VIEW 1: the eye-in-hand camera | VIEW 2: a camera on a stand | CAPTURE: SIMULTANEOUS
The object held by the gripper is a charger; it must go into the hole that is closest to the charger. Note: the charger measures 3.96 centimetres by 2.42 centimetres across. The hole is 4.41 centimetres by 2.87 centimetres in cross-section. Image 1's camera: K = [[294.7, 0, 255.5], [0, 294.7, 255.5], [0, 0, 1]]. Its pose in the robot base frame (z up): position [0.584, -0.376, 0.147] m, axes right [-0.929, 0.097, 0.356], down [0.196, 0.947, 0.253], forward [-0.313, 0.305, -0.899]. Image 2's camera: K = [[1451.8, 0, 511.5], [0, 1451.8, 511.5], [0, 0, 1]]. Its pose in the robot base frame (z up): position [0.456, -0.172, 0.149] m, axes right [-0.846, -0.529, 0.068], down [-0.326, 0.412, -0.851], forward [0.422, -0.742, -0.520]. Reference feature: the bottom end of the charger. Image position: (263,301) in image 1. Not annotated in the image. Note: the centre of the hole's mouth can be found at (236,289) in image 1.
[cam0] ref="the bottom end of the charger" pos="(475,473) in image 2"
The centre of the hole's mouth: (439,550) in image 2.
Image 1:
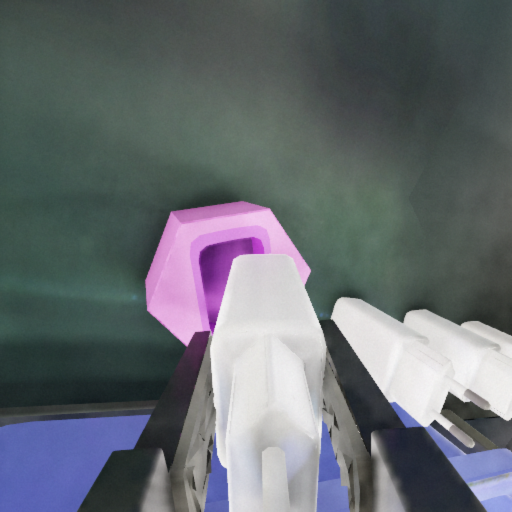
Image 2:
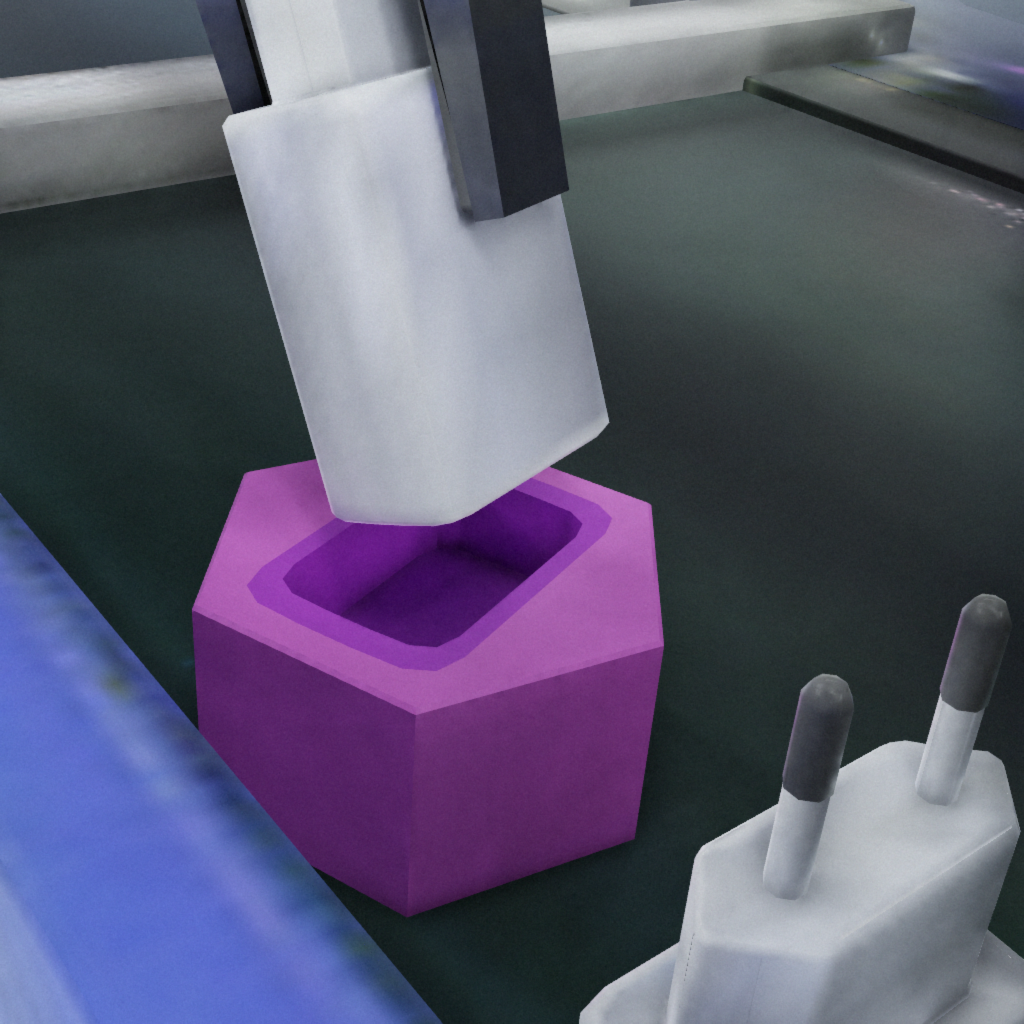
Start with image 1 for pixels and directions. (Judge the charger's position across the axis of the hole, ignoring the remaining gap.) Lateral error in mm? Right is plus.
6.1 mm
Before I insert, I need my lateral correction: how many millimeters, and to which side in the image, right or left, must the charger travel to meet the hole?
6.1 mm, left
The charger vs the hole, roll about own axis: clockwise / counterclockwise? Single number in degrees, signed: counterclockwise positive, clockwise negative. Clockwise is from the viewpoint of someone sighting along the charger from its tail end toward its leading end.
-5.0
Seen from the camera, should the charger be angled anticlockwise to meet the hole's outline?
Yes
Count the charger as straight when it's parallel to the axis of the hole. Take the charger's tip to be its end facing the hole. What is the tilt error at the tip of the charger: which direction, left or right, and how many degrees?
Right, 21.1°
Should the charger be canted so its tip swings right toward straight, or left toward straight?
Left
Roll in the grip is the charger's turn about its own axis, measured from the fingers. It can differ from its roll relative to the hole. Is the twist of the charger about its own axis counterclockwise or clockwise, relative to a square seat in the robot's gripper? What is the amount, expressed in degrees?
5.2° clockwise
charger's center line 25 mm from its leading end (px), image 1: (265,335)
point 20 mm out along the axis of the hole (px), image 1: (252,307)
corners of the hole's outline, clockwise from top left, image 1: (196,246), (262,234), (271,324), (212,341)
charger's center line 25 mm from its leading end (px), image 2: (433,300)
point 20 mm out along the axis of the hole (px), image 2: (444,431)
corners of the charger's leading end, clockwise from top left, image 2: (319,525), (496,425), (623,424), (450,532)
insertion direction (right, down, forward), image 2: [-0.07, 0.85, 0.52]
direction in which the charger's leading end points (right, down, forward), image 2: [0.22, 0.92, 0.31]
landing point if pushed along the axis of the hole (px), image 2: (470,566)
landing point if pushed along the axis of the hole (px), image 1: (250,287)
